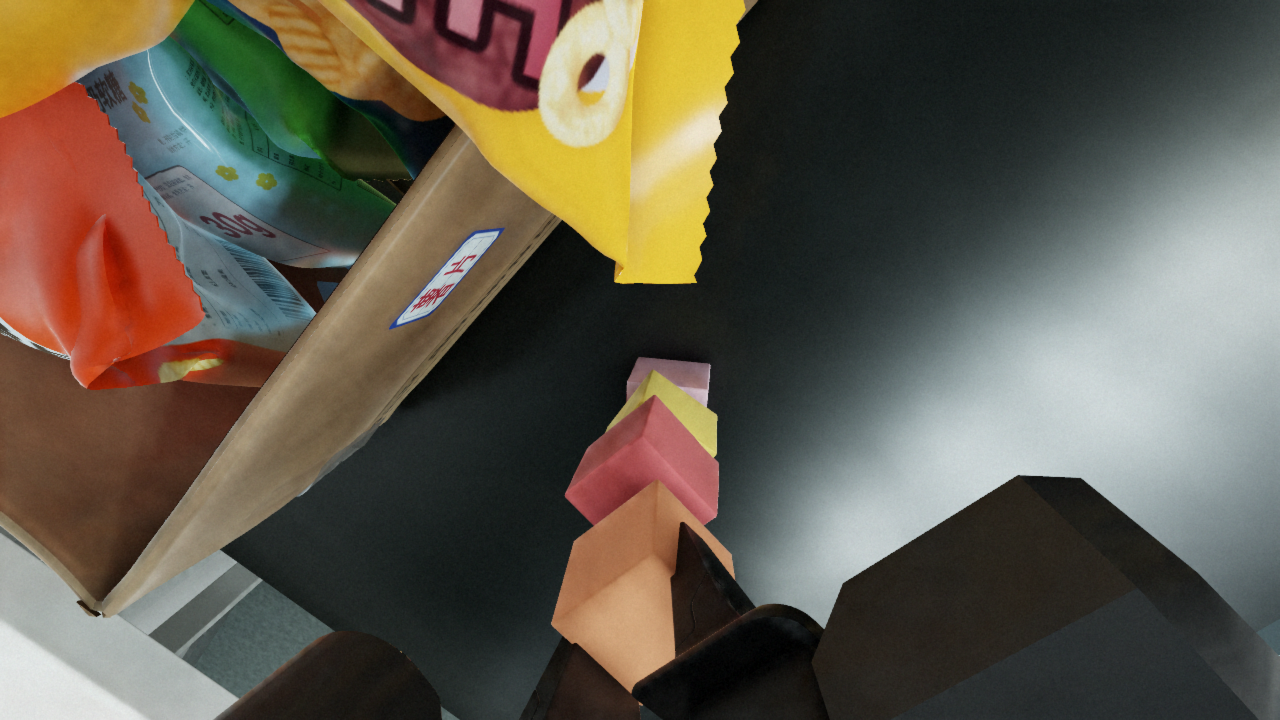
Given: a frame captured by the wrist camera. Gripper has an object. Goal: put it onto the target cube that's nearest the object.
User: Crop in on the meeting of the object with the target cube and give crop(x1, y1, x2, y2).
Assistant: crop(490, 300, 830, 640)
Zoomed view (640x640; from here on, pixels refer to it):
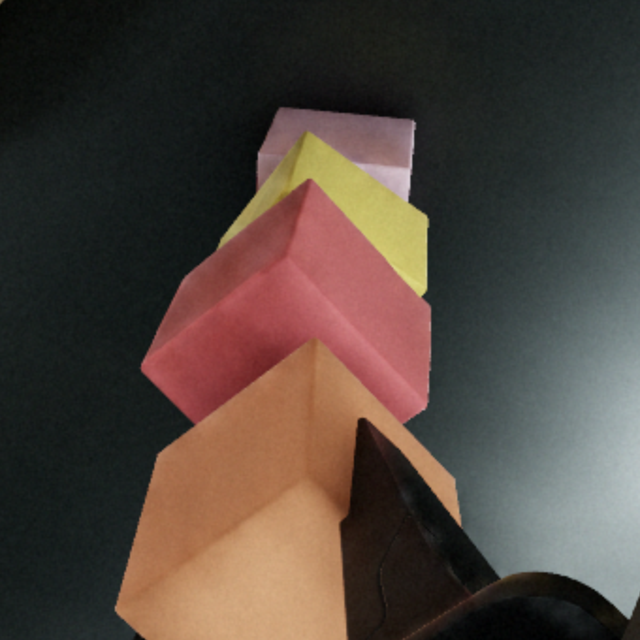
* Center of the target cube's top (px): [281, 388]
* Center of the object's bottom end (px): [305, 465]
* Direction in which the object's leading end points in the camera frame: [0.06, -0.32, 0.95]
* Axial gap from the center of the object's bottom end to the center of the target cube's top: 9 mm
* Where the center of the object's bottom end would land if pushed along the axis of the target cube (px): [311, 433]

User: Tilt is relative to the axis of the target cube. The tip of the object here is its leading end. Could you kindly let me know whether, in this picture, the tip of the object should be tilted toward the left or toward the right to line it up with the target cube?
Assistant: The tip should be tilted toward the right.

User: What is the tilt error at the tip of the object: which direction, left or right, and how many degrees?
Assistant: Left, 4°

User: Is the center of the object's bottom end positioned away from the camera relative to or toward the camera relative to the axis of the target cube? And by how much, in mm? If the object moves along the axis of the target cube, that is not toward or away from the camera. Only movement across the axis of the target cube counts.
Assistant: Away, 7 mm

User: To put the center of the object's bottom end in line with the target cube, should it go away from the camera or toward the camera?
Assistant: Toward

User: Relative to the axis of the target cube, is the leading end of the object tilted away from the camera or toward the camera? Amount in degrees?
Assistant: Away, 1 degree
